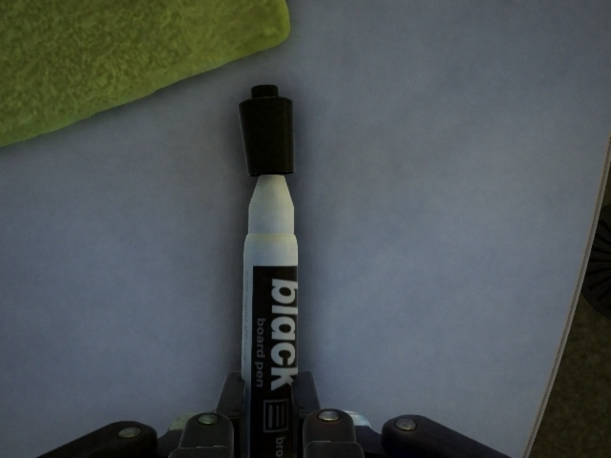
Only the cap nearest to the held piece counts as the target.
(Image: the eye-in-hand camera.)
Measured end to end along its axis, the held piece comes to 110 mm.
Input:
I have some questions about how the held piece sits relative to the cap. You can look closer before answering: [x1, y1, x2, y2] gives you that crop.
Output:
[160, 150, 330, 320]
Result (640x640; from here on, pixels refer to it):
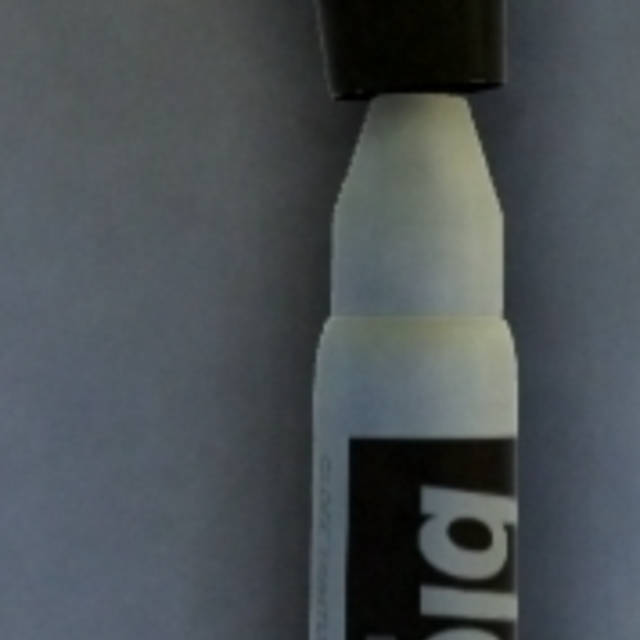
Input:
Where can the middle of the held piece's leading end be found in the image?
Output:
[419, 100]
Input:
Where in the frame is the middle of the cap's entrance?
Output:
[418, 89]
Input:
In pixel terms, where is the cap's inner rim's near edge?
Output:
[417, 81]
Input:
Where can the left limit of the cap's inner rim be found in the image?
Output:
[332, 95]
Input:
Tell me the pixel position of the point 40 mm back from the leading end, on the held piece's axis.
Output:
[414, 571]
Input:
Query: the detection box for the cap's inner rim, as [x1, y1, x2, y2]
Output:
[333, 79, 503, 98]
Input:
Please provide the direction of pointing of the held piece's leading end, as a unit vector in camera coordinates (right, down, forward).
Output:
[0.01, -1.00, 0.04]
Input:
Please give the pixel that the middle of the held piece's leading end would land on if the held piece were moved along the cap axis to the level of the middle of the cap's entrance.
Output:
[418, 87]
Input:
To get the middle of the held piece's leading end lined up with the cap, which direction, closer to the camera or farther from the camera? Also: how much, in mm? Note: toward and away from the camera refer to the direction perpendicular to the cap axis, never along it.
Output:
Hard to tell from this view: somewhere between 1 mm closer and 15 mm farther. A closer look or another angle would help.
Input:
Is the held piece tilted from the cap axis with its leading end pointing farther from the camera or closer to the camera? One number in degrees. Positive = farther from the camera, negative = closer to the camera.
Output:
3.7
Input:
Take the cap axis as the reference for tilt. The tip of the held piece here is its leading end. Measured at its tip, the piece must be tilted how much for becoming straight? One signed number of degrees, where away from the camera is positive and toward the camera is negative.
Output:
-3.7°
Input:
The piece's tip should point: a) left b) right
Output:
a
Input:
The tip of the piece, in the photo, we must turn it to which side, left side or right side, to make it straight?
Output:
left
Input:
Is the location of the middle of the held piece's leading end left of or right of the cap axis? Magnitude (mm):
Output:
0 mm
